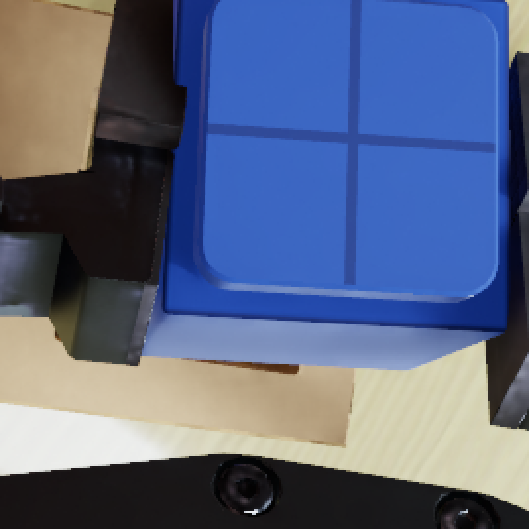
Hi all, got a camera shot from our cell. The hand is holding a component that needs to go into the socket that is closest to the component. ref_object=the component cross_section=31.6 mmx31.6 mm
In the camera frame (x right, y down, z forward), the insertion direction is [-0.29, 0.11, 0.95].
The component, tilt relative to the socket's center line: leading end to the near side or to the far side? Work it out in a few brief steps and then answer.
Leading end at [278, 222]
30 mm back along its center line: [326, 168]
If it were straight, that would be at [378, 216]
The difference has a component of 46.5 px to the near side
At about 9.76 px/mm, that's 46.5 / 9.76 = 4.8 mm
Its tail end leans asin(4.8 / 30) = 9° that way, so its leading end points to the far side
Answer: Far side

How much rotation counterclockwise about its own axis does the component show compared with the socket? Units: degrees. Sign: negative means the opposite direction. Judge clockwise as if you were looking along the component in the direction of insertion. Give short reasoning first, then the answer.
Across its leading end, its midline runs from [138, 213] to [415, 230]
Matched to the socket, that would run from [139, 202] to [414, 241]
So it's rolled about 4° counterclockwise
Answer: 4

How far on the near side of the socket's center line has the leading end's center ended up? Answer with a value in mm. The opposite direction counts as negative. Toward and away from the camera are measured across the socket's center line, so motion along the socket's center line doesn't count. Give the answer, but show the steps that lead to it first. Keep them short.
Leading end at [278, 222], socket at [197, 231]
Gap along the axis ≈ 33.6 mm
Pushed straight in, it lands at [196, 226]
Its miss has a component of 0.3 px to the near side
Scale that way ≈ 7.28 px/mm
Offset = 0.3 / 7.28 = 0.0 mm
Answer: 0.0

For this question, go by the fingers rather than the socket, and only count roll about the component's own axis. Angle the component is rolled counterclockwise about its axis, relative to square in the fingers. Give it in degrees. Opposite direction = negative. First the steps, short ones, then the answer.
Across its leading end, its midline runs from [138, 213] to [415, 230]
Square in the fingers, that would run from [140, 198] to [414, 245]
So it's rolled about 6° counterclockwise
Answer: 6

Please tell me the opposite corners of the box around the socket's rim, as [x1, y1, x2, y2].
[53, 84, 332, 375]

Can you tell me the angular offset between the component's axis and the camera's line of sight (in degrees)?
13
